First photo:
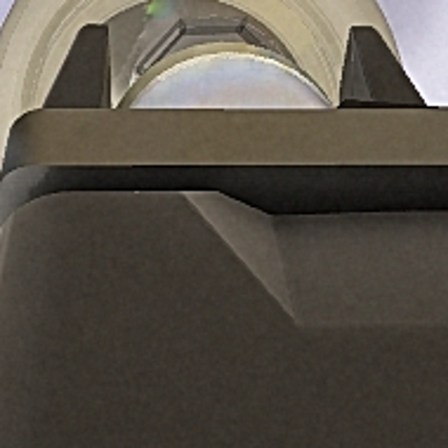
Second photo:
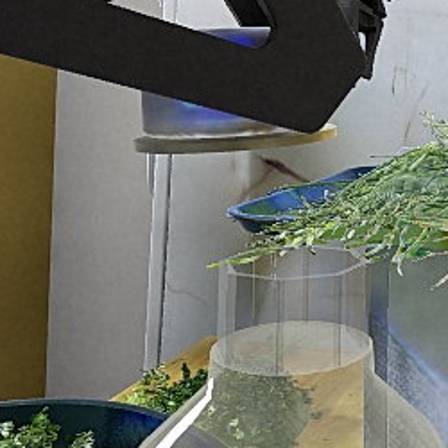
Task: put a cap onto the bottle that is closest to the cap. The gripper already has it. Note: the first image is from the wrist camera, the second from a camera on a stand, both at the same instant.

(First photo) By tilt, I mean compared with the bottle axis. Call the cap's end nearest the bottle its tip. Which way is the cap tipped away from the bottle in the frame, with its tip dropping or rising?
rising

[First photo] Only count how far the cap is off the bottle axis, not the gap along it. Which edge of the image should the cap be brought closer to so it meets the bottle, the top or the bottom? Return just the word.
top

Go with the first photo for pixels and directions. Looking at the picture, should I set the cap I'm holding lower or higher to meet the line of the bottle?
higher
